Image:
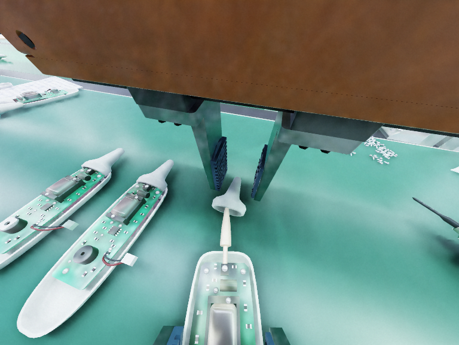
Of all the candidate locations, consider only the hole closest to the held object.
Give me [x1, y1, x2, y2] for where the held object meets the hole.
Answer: [180, 160, 280, 260]
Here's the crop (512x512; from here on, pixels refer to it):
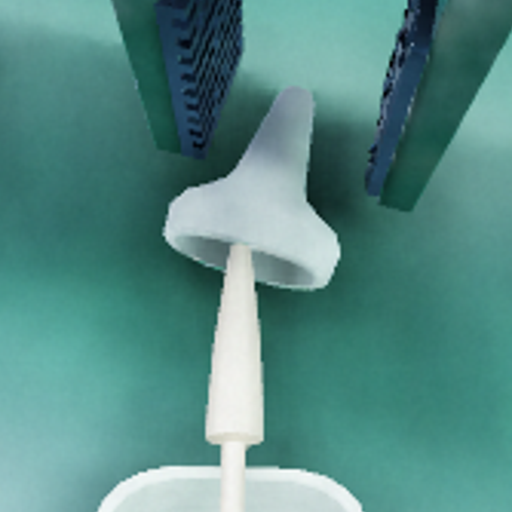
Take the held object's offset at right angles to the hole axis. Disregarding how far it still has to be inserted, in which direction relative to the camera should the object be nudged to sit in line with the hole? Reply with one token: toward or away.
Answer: away
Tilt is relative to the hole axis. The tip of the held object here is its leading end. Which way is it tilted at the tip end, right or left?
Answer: left
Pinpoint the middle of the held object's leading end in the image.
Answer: (240,248)
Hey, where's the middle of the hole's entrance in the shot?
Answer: (243,259)
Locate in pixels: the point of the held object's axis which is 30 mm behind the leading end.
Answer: (232,493)
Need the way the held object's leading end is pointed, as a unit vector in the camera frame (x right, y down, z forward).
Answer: [0.02, -0.75, 0.66]
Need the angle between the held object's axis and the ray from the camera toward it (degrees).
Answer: 64 deg
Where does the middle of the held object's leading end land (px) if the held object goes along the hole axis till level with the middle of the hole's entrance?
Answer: (244,237)
